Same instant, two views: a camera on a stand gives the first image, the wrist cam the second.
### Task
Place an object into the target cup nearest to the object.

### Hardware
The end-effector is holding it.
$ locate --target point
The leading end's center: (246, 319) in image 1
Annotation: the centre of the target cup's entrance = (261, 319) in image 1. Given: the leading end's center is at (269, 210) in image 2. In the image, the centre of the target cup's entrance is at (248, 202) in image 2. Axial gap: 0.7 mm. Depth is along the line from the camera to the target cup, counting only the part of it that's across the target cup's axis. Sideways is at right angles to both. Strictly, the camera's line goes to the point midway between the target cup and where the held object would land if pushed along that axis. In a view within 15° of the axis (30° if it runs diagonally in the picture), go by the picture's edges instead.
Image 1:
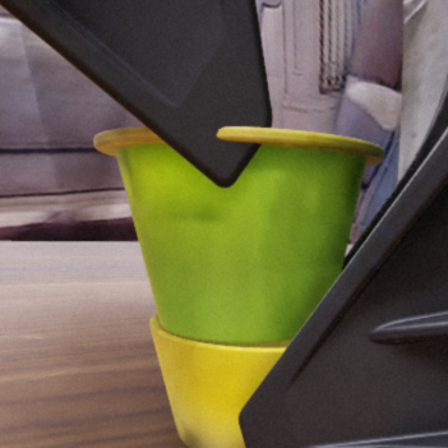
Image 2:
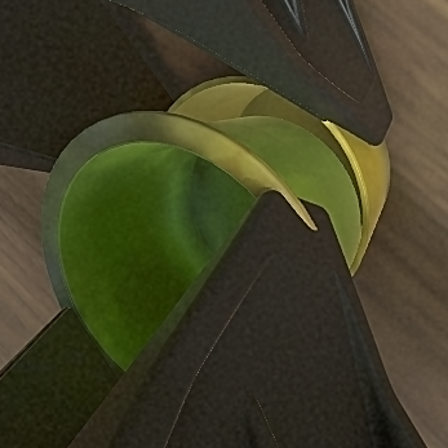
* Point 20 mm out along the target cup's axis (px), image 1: (263, 232)
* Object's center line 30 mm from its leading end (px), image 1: (244, 177)
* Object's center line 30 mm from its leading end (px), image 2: (187, 273)
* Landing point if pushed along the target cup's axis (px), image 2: (271, 208)
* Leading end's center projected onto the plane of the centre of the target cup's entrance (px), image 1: (246, 322)
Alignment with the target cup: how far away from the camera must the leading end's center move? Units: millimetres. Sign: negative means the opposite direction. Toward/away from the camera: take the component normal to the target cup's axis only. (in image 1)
3.8
